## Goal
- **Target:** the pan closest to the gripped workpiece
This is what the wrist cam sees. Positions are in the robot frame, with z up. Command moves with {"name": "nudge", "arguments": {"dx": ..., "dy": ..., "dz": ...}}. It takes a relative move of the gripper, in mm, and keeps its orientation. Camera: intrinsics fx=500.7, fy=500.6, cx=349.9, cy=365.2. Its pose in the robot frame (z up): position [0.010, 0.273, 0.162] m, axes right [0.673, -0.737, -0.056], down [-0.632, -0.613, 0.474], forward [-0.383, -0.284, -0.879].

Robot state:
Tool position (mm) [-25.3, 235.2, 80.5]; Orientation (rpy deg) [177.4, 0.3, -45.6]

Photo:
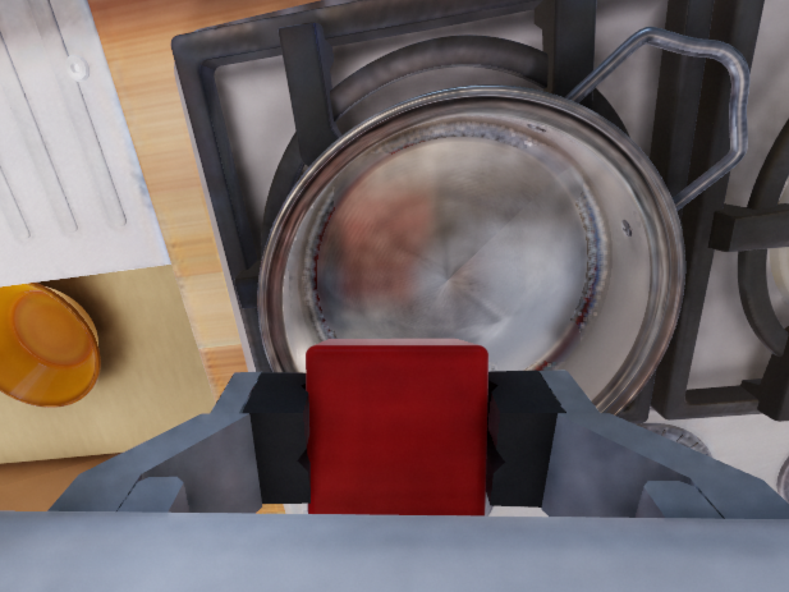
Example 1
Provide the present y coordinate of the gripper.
235.2 mm
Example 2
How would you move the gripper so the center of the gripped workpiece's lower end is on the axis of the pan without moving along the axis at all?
{"name": "nudge", "arguments": {"dx": 20.5, "dy": -3.7, "dz": 0.0}}
